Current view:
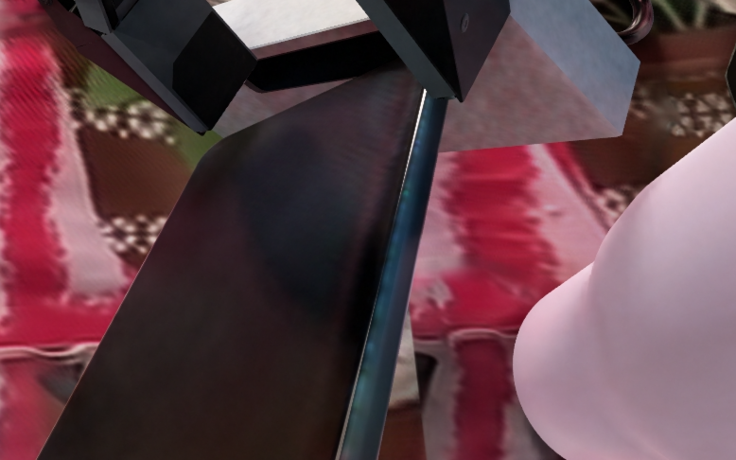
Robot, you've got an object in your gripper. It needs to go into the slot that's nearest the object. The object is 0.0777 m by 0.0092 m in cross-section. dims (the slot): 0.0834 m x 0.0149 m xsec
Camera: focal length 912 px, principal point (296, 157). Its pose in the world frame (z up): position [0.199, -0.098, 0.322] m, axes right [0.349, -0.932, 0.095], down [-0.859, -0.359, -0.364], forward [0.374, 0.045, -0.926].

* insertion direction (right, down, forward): [0.35, -0.86, 0.37]
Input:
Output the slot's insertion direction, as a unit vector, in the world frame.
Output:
[1.00, 0.00, 0.00]
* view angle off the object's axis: 35.0°
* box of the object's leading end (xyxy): [217, 42, 443, 159]
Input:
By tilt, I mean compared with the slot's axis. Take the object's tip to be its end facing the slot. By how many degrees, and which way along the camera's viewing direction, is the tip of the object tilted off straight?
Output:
29.4° away from the camera
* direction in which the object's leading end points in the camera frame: [0.24, -0.58, 0.78]
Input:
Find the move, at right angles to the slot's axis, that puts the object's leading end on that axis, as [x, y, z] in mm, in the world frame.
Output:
[0.0, 0.1, -0.3]
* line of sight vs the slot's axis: 61.4°
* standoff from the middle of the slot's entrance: 15 mm
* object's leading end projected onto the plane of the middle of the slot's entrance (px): (341, 60)
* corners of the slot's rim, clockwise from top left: (231, 66), (442, 17), (478, 53), (265, 93)
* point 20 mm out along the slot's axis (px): (316, 122)
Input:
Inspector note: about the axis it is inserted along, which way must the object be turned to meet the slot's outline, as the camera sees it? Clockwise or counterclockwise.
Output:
counterclockwise
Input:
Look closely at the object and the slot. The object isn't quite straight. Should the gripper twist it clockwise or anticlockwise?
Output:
anticlockwise
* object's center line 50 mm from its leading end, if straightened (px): (255, 274)
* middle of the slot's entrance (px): (341, 60)
